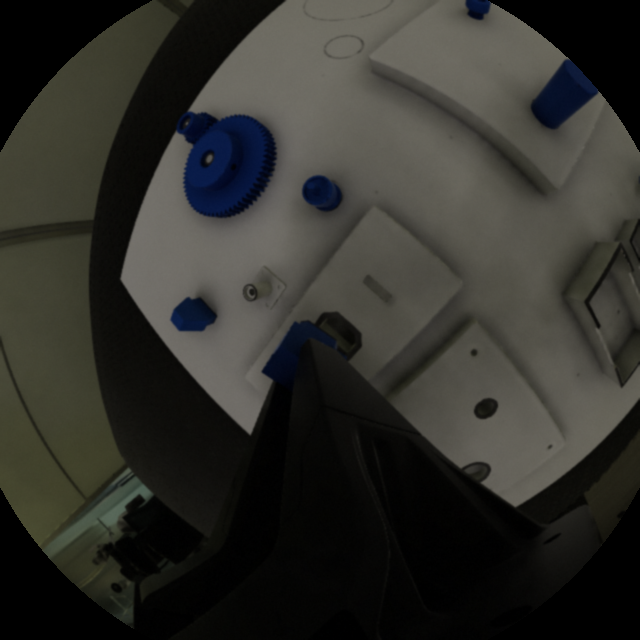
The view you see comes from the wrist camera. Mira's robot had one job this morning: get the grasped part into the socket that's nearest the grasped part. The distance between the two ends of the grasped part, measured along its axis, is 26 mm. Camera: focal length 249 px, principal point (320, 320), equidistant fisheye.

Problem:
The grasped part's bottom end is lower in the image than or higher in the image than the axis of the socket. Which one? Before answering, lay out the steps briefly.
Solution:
Leading end at (316, 337), socket at (339, 334)
Gap along the axis ≈ 22.4 mm
Pushed straight in, it lands at (333, 322)
Its miss has a component of 11.4 px up in the image
Scale that way ≈ 2.09 px/mm
Offset = 11.4 / 2.09 = 5.5 mm
Answer: higher
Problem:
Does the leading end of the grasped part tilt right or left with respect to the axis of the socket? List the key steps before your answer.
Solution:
Leading end at (316, 337)
10 mm back along its center line: (311, 350)
If it were straight, that would be at (306, 346)
The difference has a component of 4.6 px right
At about 2.77 px/mm, that's 4.6 / 2.77 = 1.7 mm
Its tail end leans asin(1.7 / 10) = 10° that way, so its leading end points left
Answer: left
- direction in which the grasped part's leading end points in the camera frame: [0.16, -0.40, 0.90]
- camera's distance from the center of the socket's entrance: 11.5 cm
